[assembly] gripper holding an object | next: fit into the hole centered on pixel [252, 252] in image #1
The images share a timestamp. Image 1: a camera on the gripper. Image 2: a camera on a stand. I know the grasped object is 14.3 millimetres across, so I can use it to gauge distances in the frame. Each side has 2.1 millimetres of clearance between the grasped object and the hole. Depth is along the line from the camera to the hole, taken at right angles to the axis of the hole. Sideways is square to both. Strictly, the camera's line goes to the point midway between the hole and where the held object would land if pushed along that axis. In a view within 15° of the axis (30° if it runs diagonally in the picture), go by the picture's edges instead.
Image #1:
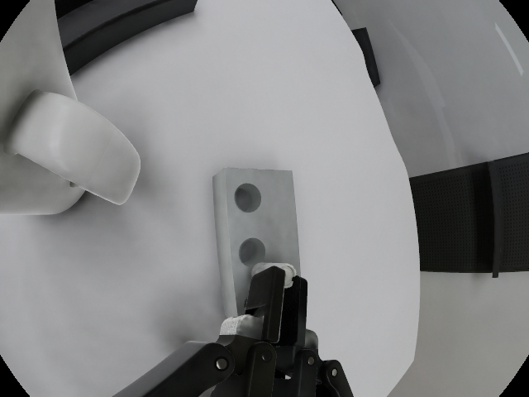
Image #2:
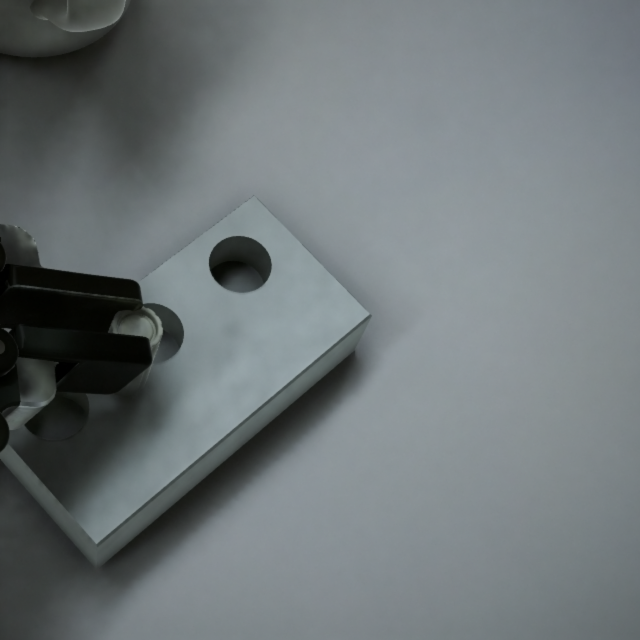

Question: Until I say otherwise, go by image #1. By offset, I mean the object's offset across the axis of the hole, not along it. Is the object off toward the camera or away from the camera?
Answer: away from the camera
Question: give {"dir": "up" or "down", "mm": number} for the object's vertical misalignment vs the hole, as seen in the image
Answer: {"dir": "down", "mm": 11.0}
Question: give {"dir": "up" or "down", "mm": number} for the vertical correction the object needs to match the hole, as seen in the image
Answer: {"dir": "up", "mm": 11.0}
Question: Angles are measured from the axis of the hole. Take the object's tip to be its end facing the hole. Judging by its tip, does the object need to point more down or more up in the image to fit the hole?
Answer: up
